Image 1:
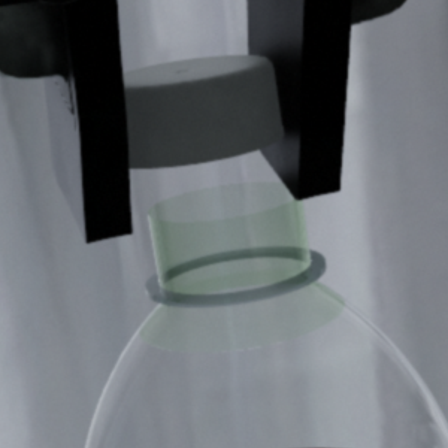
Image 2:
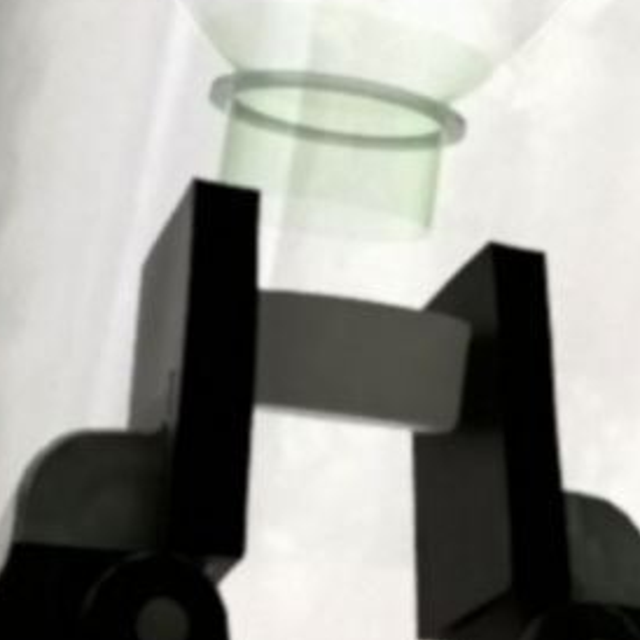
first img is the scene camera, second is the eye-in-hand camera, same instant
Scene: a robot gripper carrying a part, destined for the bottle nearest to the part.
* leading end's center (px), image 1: [193, 145]
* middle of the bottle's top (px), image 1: [234, 270]
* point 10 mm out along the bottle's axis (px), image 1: [225, 207]
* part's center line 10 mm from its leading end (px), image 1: [183, 79]
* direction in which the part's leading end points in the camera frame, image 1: [0.14, 0.94, 0.32]
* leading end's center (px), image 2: [342, 311]
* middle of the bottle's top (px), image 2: [337, 121]
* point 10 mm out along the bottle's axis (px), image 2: [323, 210]
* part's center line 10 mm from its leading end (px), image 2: [329, 405]
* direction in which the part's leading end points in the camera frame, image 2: [0.12, -0.97, 0.21]
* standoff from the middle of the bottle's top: 20 mm
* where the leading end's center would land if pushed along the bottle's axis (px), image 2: [369, 127]
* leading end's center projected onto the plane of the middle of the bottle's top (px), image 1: [213, 275]
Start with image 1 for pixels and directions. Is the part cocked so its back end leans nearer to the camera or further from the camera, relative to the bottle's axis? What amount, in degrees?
1 degree nearer
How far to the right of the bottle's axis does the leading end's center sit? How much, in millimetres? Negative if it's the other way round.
-3
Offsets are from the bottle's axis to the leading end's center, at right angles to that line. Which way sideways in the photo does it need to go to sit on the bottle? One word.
right
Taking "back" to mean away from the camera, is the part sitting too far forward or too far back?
too far forward
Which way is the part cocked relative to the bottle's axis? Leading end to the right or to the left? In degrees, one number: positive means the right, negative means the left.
0
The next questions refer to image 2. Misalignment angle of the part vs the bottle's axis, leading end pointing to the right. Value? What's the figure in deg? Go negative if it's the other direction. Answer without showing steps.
-1
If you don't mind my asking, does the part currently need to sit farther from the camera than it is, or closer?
closer
